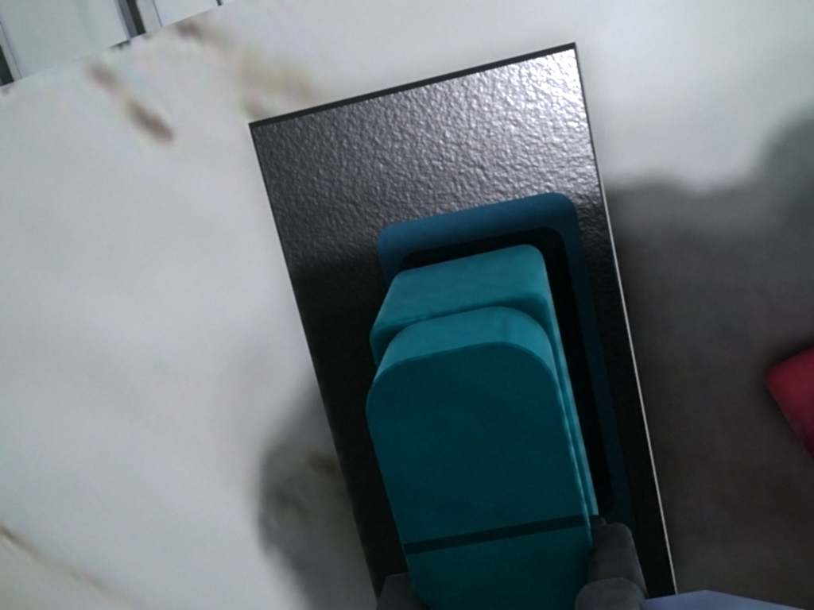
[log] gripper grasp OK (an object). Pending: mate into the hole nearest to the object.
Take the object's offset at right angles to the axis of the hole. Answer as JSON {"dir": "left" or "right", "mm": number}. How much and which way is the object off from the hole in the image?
{"dir": "left", "mm": 2}
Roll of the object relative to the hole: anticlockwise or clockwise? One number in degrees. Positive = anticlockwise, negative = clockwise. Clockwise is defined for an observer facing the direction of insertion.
0.8
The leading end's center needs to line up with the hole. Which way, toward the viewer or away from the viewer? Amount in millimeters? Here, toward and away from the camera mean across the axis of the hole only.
1 mm toward
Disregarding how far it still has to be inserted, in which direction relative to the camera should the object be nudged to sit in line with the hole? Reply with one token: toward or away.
toward
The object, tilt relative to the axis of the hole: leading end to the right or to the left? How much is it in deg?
5.3° left
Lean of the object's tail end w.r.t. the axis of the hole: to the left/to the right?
Right
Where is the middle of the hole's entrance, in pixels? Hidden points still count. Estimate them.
(507, 388)
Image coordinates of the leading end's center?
(496, 398)
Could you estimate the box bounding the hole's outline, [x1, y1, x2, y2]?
[395, 223, 617, 533]
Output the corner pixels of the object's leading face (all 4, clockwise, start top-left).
(387, 274), (539, 239), (599, 516), (457, 540)
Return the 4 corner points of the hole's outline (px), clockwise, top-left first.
(395, 255), (560, 223), (617, 516), (461, 533)
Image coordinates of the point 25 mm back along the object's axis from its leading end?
(495, 447)
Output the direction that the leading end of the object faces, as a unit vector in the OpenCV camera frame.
[0.11, -0.27, 0.96]
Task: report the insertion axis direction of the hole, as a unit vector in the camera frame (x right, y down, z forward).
[0.20, -0.26, 0.94]
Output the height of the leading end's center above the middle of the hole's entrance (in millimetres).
5
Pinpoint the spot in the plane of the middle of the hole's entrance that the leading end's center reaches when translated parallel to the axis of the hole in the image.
(498, 390)
